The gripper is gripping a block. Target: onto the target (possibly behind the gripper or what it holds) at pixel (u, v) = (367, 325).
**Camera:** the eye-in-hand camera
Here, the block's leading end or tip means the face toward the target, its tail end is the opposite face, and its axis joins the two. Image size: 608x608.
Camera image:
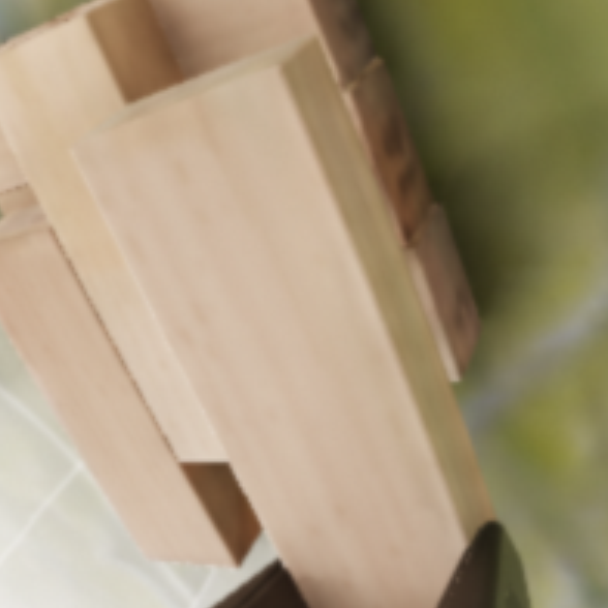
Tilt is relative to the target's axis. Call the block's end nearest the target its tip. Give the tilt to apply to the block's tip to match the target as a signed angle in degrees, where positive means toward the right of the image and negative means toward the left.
+6°
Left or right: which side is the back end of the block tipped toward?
Right
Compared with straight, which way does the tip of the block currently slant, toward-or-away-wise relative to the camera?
Away from the camera
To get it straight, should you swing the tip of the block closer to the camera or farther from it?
closer
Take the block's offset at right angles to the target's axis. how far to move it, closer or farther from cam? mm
farther, 14.7 mm
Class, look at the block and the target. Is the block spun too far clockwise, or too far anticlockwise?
anticlockwise
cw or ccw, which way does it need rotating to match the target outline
cw
